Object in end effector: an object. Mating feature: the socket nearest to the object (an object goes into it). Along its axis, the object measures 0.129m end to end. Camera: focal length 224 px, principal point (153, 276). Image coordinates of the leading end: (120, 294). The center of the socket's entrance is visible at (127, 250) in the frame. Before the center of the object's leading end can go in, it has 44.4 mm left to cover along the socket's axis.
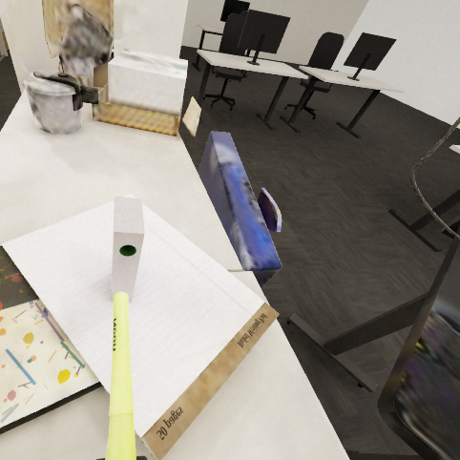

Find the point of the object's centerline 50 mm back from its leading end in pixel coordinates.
(120, 364)
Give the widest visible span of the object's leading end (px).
14 px
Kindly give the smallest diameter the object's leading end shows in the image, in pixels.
8 px
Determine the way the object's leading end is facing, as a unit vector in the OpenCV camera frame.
[-0.08, -0.80, 0.59]
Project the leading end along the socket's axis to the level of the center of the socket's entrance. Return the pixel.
(120, 249)
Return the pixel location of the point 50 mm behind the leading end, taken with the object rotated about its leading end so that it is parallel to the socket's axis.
(121, 364)
